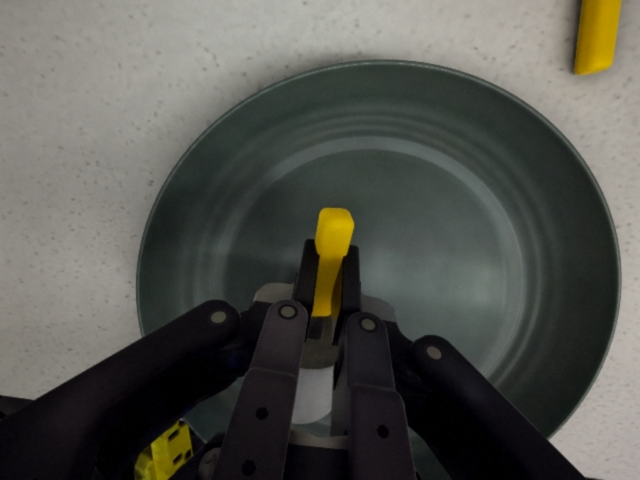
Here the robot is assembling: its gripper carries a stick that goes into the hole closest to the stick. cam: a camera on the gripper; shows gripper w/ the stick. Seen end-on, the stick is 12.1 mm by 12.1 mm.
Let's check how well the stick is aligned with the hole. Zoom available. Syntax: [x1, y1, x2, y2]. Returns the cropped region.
[210, 220, 350, 360]
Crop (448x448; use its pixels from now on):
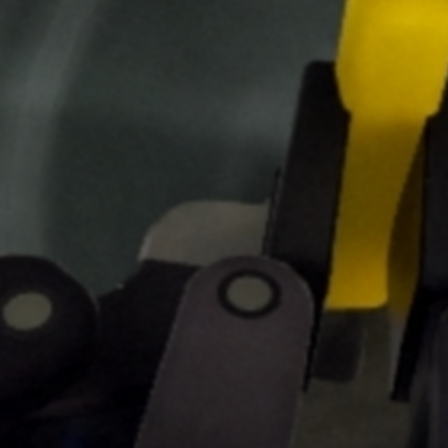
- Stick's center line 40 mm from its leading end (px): [390, 68]
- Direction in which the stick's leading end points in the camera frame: [-0.15, 0.80, 0.58]
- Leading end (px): [344, 284]
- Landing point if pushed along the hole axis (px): [337, 320]
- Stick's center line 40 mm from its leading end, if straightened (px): [391, 54]

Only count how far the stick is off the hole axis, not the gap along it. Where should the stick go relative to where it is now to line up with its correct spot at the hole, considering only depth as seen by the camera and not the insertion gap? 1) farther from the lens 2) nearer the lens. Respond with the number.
2
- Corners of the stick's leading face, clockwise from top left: [302, 255], [375, 254], [388, 313], [311, 316]

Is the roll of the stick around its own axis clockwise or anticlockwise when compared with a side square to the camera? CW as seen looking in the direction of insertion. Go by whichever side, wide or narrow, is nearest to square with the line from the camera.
Anticlockwise

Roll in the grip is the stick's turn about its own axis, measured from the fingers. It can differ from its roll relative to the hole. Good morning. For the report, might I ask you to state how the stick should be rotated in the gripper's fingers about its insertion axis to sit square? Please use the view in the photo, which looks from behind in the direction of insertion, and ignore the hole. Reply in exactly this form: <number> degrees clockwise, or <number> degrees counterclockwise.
14 degrees clockwise

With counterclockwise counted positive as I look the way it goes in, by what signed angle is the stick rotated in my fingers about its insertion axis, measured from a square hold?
14°

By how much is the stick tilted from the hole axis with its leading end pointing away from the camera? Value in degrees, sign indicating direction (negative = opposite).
4
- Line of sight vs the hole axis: 43 degrees

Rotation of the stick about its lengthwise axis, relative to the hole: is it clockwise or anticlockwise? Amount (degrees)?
Anticlockwise, 14 degrees

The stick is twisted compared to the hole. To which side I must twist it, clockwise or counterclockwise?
Clockwise
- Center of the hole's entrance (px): [318, 340]
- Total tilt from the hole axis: 4 degrees
